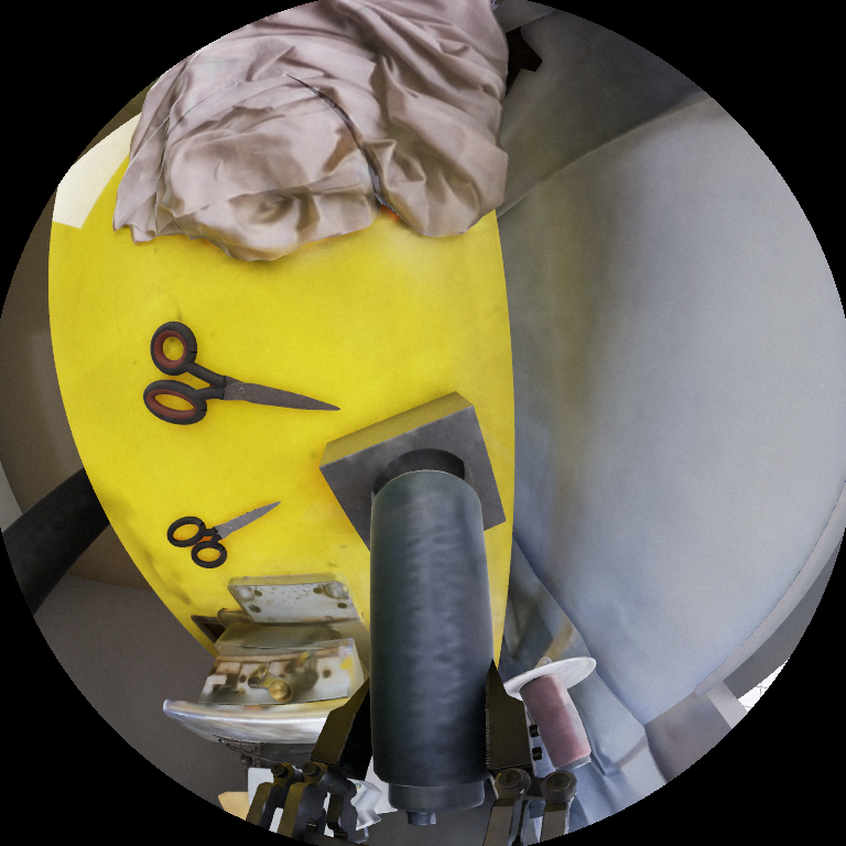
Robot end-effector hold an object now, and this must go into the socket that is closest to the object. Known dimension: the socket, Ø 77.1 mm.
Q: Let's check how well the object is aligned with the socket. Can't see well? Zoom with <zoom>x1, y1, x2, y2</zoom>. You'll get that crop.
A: <zoom>210, 290, 710, 790</zoom>
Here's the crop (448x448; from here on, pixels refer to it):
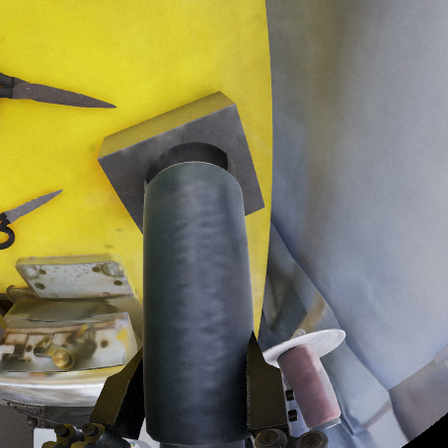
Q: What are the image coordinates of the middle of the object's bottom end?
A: (193, 197)
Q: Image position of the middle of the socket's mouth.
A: (191, 185)
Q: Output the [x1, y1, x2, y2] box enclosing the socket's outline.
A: [144, 142, 236, 221]
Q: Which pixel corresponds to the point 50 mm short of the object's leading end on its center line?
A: (195, 251)
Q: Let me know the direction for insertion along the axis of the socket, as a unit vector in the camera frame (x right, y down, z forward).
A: [-0.16, -0.31, 0.94]
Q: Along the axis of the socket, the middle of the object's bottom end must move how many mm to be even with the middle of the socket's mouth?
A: 16.1 mm
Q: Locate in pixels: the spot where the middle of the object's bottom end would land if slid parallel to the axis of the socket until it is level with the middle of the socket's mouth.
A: (190, 186)
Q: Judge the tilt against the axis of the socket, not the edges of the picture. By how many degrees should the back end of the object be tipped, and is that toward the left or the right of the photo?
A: 10°, toward the right.
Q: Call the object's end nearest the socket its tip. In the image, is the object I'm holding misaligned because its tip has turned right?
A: Yes
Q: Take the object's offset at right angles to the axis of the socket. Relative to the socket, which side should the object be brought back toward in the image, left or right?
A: Right
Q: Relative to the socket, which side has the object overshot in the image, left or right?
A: Left
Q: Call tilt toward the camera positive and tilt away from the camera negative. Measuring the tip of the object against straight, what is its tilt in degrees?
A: +7°
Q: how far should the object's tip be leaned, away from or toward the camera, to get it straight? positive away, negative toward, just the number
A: +7°
